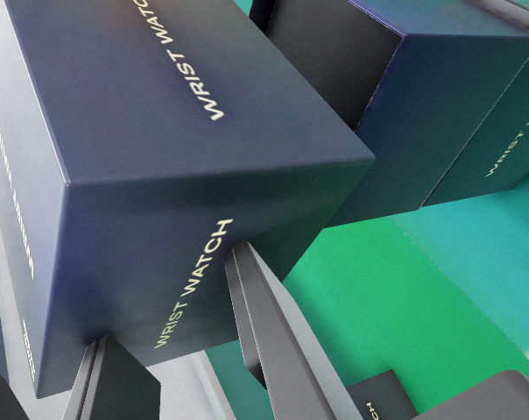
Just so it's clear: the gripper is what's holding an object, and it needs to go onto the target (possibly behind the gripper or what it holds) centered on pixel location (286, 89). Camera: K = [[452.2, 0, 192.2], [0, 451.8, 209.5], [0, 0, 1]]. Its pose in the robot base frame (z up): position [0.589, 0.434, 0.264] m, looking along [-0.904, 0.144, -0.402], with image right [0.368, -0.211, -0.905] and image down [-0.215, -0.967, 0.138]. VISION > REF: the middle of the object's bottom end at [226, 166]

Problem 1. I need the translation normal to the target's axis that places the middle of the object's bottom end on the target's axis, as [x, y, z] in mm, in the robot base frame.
[-9.4, 33.1, 0.0]
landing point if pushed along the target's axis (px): [319, 156]
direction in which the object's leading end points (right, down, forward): [0.87, -0.11, 0.47]
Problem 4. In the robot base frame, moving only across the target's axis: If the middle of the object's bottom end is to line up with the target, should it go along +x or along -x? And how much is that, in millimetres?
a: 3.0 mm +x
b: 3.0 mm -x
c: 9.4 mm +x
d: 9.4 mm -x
d
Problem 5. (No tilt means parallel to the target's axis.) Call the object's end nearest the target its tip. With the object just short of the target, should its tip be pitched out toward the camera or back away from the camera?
Out toward the camera
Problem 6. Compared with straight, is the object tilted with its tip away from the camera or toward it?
It's tilted with its tip away from the camera.
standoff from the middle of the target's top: 42.0 mm
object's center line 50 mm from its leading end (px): [90, 177]
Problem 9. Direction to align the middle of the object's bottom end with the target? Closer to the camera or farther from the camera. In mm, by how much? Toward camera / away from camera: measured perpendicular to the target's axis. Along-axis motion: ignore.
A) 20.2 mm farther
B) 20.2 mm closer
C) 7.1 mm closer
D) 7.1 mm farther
A
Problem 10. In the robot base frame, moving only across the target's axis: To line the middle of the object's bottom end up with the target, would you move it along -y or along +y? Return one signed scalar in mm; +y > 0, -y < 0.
33.1
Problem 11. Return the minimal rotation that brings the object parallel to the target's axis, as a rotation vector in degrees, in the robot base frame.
[0, -5, 0]
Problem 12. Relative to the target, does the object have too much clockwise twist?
Yes.
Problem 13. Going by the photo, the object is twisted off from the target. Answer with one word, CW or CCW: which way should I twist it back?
CCW
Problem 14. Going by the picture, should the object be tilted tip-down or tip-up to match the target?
tip-up
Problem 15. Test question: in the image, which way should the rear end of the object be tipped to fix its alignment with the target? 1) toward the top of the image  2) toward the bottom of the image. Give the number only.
2
